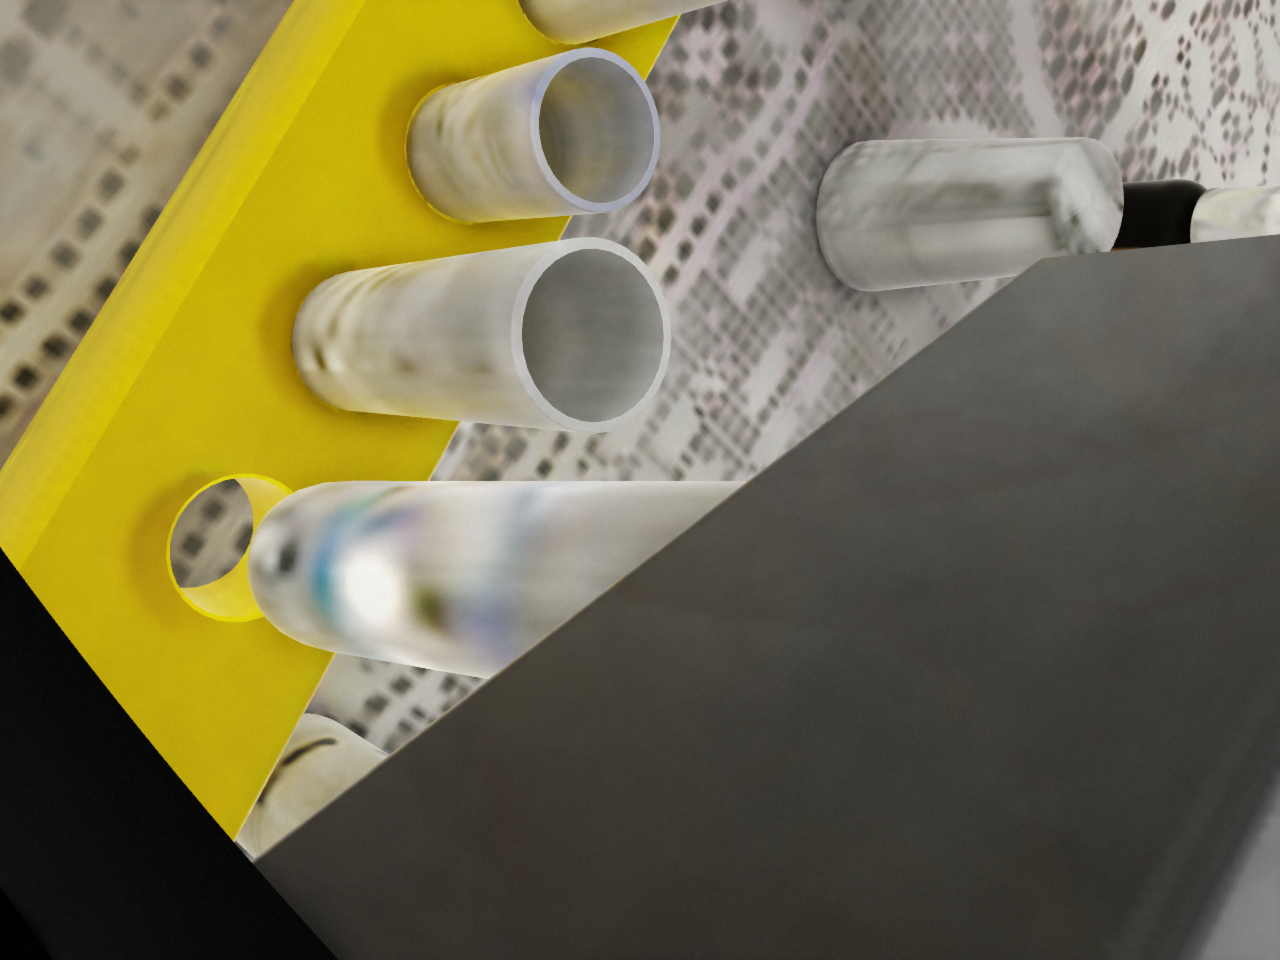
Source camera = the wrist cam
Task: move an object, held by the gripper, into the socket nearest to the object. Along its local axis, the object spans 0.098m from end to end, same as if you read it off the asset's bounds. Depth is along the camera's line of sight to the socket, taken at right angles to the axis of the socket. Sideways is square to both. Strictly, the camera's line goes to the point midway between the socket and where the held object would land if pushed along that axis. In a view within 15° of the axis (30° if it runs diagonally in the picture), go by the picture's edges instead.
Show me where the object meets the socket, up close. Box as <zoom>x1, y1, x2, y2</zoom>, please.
<zoom>0, 220, 730, 950</zoom>
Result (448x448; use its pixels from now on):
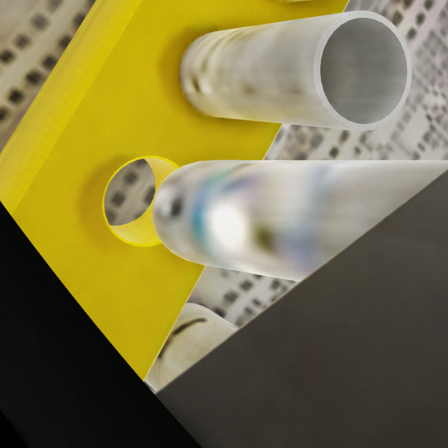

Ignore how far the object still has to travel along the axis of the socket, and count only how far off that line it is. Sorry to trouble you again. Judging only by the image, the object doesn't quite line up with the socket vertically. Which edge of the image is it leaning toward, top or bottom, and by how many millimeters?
Top, 1.0 mm

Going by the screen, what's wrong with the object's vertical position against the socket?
It's high

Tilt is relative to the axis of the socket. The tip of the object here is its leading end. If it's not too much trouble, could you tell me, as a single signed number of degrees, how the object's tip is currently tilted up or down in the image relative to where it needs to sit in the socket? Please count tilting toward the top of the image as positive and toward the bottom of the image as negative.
-10°

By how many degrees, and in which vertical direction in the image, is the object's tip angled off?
10° down

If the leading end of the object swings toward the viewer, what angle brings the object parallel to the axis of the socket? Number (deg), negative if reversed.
-7

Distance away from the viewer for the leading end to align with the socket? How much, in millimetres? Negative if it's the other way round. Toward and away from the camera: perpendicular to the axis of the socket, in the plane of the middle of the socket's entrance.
3.8

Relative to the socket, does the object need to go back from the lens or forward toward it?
Back from the lens, 3.8 mm.
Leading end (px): x=184, y=210
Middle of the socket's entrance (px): x=149, y=201
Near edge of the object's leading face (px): x=150, y=194
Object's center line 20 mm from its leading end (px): x=265, y=217
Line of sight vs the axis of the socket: 23 degrees
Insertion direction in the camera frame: [-0.61, -0.12, 0.78]
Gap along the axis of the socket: 23.1 mm
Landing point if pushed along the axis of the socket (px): x=133, y=188
